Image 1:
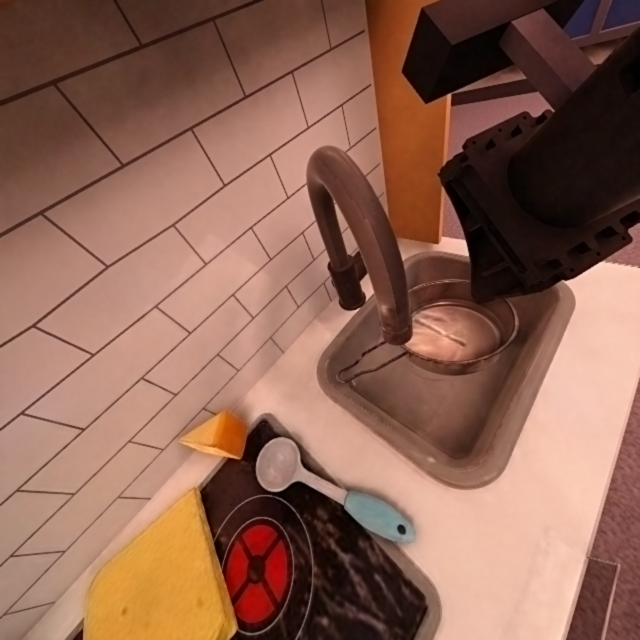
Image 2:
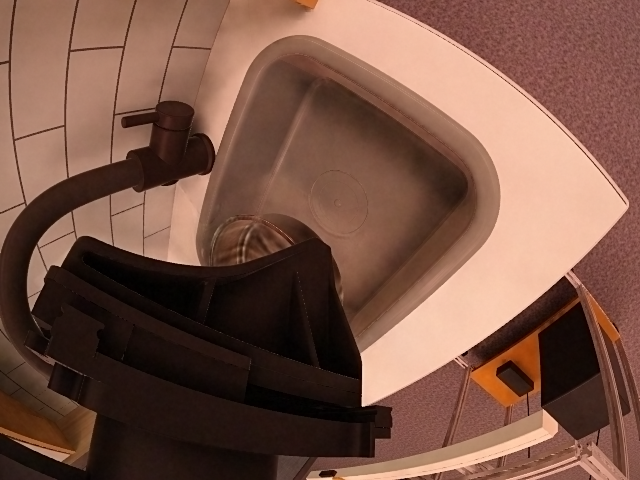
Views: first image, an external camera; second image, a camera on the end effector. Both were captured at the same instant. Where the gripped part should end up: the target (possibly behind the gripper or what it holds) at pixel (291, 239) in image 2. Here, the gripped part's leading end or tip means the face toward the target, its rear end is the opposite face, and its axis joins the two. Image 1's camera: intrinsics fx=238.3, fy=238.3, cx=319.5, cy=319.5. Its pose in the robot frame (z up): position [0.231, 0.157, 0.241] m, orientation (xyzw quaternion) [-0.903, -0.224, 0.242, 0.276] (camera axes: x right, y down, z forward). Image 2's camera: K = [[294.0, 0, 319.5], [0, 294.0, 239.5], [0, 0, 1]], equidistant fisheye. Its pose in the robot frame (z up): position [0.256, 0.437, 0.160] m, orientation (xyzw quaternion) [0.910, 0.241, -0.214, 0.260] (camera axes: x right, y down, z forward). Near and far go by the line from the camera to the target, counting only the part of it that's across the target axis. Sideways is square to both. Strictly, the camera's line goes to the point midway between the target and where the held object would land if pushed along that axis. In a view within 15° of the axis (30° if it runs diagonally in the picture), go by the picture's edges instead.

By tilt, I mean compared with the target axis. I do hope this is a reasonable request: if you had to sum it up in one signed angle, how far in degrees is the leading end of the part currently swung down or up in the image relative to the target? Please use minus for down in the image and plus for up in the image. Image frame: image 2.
-5.3°
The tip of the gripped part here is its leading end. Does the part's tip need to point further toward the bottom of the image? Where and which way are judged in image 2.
No
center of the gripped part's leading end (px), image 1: (446, 336)
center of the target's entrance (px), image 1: (435, 330)
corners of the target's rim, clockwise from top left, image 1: (416, 250), (571, 281), (473, 490), (313, 373)
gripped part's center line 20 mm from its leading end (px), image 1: (446, 322)
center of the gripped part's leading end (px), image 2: (288, 277)
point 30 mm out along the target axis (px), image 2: (263, 257)
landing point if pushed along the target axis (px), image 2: (301, 266)
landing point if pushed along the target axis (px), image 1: (445, 345)
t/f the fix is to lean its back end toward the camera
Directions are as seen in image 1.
true
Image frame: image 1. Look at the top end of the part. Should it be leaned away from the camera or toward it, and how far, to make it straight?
Toward the camera, 4.3 degrees
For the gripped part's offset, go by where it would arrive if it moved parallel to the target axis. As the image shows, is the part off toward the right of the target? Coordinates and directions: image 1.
Yes
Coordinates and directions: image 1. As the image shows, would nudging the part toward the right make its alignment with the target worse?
Yes
